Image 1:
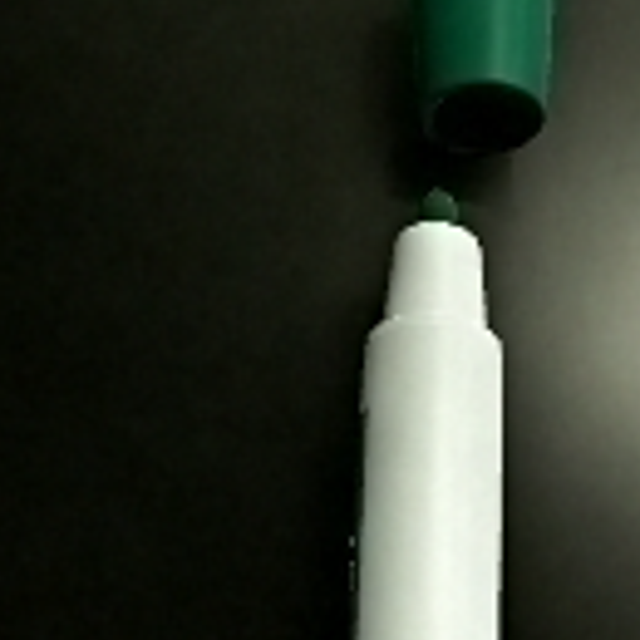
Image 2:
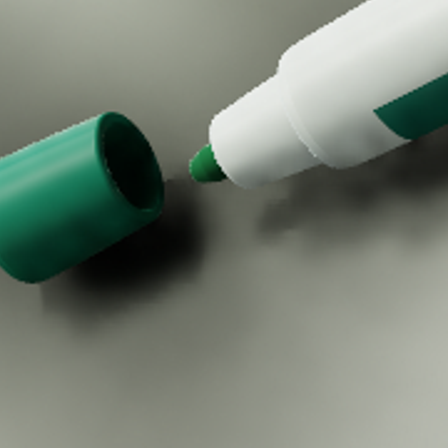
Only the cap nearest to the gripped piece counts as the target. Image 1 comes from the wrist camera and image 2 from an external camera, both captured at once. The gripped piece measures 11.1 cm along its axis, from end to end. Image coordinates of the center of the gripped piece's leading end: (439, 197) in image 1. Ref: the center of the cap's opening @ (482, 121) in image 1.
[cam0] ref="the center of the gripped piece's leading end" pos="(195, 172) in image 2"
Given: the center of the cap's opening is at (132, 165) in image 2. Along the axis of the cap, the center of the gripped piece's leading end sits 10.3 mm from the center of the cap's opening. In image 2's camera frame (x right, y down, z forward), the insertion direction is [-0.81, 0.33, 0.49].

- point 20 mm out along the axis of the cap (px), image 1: (478, 269)
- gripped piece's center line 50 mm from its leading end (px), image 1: (426, 568)
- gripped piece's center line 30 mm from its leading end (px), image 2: (376, 78)
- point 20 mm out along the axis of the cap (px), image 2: (249, 112)
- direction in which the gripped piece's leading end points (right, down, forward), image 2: [-0.74, 0.36, 0.57]
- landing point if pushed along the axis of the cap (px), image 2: (135, 198)
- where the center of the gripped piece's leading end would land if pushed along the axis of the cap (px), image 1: (441, 121)
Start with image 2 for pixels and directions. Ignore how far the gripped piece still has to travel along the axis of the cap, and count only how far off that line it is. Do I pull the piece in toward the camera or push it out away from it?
Push it out away from the camera, 3.0 mm.
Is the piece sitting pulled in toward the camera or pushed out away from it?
Pulled in toward the camera, 3.0 mm.
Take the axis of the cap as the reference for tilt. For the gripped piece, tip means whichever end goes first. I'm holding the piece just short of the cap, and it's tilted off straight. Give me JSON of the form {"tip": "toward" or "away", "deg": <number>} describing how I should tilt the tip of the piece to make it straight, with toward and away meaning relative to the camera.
{"tip": "toward", "deg": 5}
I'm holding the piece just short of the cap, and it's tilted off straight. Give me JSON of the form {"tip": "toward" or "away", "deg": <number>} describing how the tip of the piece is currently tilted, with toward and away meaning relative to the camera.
{"tip": "away", "deg": 5}
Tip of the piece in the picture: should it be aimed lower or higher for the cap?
higher
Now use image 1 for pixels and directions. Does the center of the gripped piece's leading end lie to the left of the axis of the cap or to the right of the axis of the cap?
left
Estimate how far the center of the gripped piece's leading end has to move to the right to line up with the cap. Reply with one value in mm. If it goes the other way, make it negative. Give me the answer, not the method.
5.4
